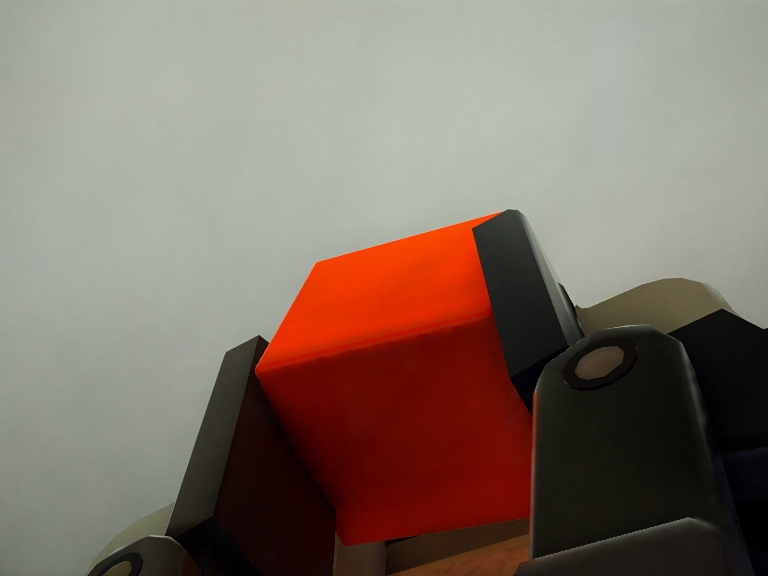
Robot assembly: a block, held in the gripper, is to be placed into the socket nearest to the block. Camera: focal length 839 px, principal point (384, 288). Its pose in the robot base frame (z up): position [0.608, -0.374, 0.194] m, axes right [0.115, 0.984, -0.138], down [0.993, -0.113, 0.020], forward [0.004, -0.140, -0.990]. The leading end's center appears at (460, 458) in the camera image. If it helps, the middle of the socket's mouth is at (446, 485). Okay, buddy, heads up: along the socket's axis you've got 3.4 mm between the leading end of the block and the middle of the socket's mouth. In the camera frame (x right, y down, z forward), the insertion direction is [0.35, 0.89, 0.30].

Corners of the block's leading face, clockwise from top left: (381, 415), (562, 379), (566, 516), (341, 550)
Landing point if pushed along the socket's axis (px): (467, 478)
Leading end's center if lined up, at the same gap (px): (438, 466)
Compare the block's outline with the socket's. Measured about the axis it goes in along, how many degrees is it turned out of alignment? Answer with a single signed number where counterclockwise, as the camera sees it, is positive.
-11 degrees
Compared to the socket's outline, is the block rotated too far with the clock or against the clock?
with
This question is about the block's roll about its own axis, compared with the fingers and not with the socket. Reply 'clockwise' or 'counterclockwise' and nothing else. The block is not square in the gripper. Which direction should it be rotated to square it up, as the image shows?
counterclockwise
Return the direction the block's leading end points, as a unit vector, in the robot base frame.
[0.89, 0.19, -0.41]
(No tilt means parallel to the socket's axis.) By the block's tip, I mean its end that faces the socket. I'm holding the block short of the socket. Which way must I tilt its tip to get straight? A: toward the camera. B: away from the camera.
A
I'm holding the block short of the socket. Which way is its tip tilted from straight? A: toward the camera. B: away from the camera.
B
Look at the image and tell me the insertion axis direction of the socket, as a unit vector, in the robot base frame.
[0.92, 0.20, -0.32]
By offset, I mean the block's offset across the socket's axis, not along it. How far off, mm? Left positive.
-3.3 mm
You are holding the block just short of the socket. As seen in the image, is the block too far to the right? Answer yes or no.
Yes
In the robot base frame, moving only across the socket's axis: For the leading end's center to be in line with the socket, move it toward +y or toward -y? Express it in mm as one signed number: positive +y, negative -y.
-3.2
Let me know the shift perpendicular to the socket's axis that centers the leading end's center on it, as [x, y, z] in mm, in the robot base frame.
[0.8, -3.2, 0.2]
